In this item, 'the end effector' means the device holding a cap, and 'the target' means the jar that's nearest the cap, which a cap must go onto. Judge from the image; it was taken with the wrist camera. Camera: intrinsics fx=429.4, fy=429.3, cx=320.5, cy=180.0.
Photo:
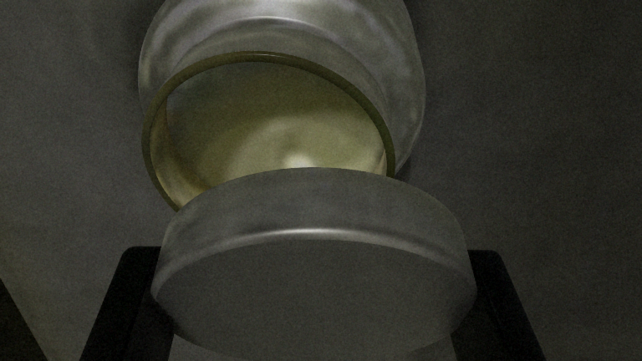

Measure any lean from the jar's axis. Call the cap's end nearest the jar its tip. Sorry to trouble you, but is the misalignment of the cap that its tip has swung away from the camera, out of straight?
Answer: No
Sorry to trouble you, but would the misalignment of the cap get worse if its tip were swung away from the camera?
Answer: No
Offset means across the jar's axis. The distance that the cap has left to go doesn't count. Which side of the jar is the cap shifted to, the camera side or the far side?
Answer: The far side, 9.0 mm.
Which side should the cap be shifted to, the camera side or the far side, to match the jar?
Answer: The camera side, 9.0 mm.
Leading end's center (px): (314, 261)
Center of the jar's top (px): (268, 172)
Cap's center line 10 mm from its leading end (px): (314, 305)
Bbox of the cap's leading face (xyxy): [164, 166, 463, 317]
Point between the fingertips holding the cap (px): (314, 252)
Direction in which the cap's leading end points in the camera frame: [-0.01, -0.77, 0.63]
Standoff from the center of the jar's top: 17.1 mm
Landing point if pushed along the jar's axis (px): (318, 207)
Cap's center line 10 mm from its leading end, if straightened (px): (311, 300)
